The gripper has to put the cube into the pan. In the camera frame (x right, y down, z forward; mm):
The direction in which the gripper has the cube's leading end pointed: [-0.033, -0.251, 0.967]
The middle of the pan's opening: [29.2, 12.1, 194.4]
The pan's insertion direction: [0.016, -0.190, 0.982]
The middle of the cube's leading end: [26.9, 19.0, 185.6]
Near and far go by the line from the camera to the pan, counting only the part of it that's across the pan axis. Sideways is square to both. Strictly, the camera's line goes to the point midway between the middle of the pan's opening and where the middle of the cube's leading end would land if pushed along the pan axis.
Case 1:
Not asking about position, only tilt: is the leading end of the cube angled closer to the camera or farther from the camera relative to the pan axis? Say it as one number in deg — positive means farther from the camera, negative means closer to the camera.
-4
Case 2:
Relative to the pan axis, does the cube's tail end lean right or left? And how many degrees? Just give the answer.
1 deg right
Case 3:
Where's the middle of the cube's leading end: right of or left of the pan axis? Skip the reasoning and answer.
Left
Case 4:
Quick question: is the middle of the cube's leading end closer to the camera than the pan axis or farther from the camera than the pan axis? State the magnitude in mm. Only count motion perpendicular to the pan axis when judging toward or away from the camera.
3.6 mm farther
